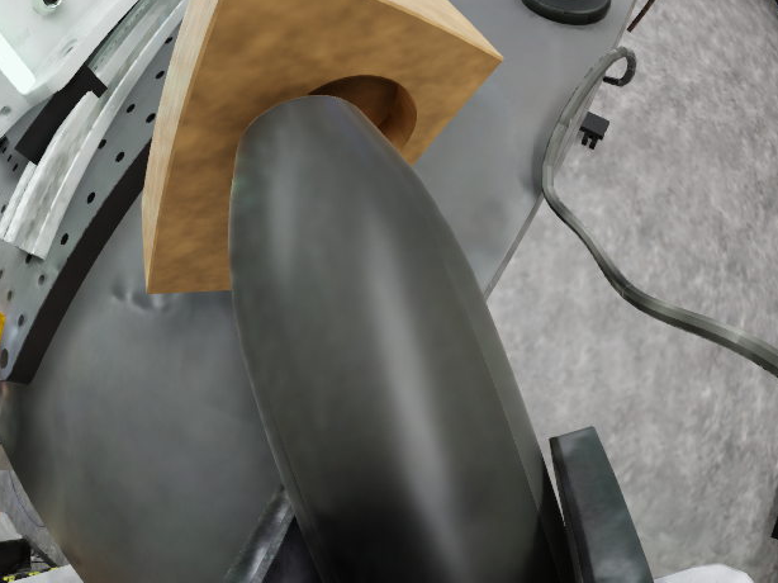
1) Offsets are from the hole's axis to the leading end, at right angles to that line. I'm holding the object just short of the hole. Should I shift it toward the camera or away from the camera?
I should shift it away from the camera.

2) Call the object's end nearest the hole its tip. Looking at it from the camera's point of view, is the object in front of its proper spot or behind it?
front

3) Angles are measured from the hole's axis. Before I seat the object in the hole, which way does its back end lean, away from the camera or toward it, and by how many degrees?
Away from the camera, by 8 degrees.

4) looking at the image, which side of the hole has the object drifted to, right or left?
left

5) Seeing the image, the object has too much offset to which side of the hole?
The left
